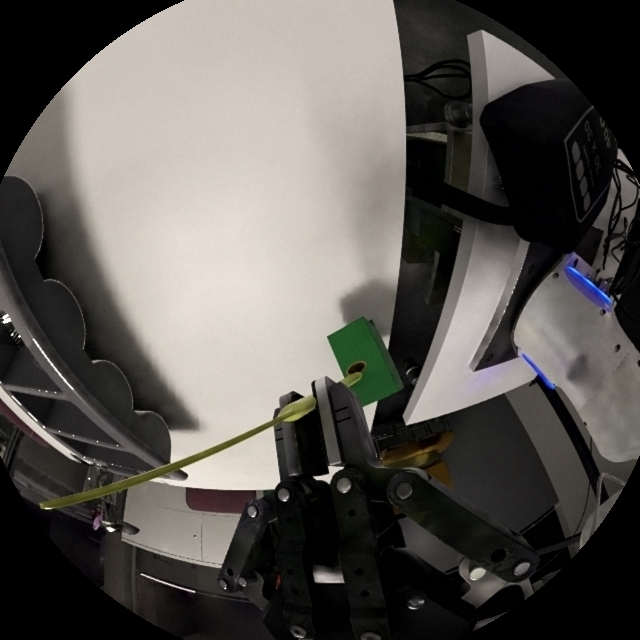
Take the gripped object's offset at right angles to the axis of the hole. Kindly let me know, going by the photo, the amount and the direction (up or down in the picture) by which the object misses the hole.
Down, 7 mm

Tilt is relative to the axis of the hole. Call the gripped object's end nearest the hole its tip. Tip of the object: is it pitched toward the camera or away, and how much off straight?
Away, 3°

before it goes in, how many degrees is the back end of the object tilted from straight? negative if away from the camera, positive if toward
+3°

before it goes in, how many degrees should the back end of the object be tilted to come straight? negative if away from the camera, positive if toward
-3°

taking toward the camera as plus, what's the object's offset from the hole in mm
+5 mm

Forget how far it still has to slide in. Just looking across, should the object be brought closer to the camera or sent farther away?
farther away

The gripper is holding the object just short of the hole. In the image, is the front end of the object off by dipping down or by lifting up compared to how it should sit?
up
